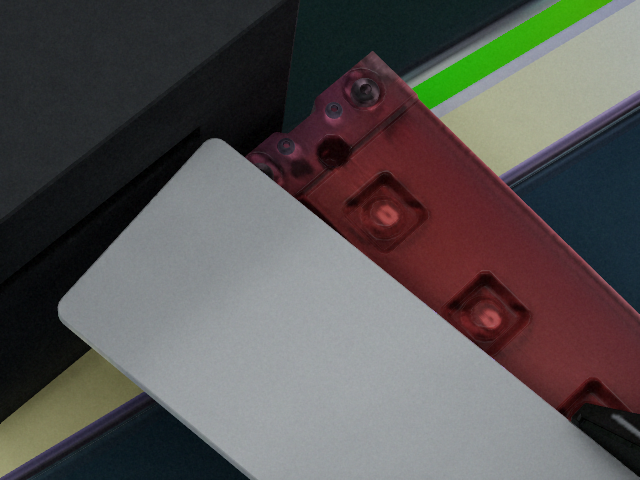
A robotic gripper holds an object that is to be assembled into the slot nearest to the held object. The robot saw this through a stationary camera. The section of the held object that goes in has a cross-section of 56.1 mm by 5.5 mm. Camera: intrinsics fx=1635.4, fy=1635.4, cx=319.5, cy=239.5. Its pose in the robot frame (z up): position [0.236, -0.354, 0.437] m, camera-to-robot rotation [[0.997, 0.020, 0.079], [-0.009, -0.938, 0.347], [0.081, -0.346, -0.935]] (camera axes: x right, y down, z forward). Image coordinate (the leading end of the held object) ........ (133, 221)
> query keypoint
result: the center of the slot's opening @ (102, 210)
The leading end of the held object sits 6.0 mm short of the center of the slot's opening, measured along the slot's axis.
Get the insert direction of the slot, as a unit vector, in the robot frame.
[-0.67, 0.74, 0.00]
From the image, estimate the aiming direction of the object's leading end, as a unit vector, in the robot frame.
[-0.78, 0.63, 0.07]
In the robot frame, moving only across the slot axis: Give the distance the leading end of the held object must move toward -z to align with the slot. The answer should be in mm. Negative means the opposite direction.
-2
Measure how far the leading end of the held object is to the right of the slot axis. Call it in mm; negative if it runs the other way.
+3
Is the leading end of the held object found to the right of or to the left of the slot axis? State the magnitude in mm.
Right, 3 mm
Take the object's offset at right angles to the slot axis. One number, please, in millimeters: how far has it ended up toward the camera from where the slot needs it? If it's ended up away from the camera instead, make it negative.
-3 mm
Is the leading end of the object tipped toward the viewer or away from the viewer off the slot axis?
Toward
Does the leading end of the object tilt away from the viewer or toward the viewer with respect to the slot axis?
Toward
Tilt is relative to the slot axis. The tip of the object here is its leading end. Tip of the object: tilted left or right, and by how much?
Left by 8°
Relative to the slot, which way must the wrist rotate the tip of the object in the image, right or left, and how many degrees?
Right, 8 degrees
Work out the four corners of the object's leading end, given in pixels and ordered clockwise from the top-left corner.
(210, 134), (209, 141), (54, 311), (53, 306)
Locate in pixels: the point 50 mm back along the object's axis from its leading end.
(303, 361)
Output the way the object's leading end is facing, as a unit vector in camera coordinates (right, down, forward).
[-0.77, -0.63, 0.09]
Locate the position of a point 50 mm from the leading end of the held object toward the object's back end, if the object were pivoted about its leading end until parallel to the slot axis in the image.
(281, 380)
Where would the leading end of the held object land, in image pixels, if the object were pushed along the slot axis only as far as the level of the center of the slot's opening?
(116, 203)
